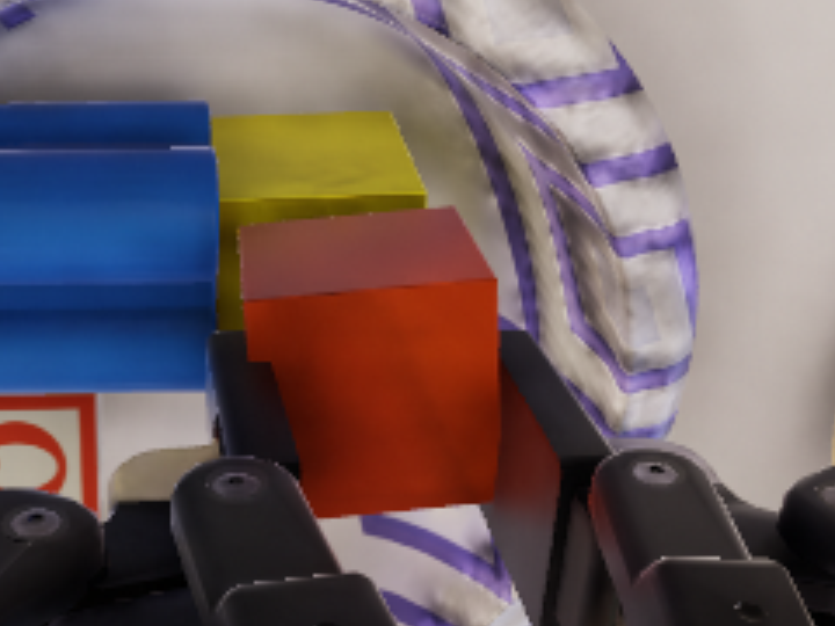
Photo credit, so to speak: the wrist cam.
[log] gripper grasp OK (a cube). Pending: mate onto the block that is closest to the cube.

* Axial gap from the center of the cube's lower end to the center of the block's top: 6.2 mm
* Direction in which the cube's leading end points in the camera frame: [0.02, -0.38, 0.93]
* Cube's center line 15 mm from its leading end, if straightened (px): [371, 378]
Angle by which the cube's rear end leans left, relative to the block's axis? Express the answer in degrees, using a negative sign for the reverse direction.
0
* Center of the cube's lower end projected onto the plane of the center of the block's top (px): [348, 293]
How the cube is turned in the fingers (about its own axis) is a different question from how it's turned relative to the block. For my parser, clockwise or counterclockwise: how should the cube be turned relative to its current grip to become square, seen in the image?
clockwise
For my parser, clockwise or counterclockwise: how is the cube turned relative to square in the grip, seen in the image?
counterclockwise
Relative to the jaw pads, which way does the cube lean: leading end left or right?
Right
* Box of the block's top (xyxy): [212, 192, 429, 383]
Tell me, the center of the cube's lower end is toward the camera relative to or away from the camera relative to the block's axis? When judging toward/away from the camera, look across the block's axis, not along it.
Away
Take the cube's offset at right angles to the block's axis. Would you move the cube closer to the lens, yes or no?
Yes
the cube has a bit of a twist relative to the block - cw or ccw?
ccw
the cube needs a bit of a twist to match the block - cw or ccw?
cw
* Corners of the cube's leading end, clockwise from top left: [237, 224], [455, 204], [463, 403], [257, 422]
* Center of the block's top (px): [319, 290]
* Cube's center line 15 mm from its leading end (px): [366, 360]
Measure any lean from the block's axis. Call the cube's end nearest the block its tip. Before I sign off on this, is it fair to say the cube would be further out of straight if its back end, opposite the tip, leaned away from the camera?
No
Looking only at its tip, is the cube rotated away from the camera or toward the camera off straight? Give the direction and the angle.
Away from the camera, 10°
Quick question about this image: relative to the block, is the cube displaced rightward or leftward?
It's displaced rightward.
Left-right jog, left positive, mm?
3.7 mm
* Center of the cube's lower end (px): [354, 316]
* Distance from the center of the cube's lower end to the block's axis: 4.0 mm
